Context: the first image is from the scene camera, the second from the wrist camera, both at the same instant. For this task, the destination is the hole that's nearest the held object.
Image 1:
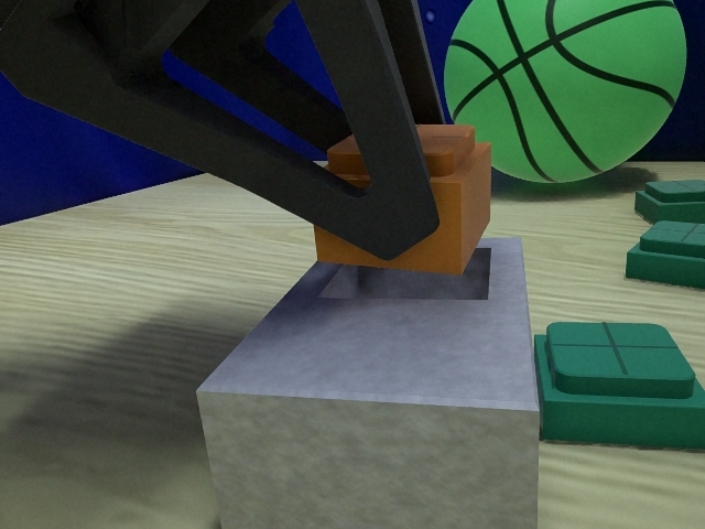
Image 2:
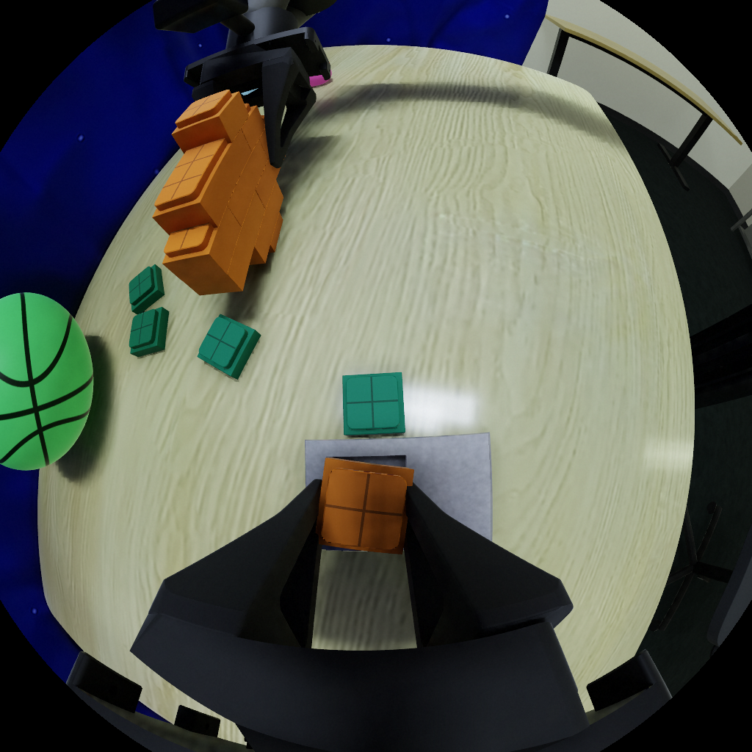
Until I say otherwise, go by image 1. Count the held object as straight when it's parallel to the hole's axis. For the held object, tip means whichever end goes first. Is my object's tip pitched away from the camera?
Yes.
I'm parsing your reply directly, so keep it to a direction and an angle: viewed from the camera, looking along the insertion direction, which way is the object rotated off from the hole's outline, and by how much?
clockwise 9°
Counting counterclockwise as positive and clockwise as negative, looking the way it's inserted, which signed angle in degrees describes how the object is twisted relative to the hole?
-9°
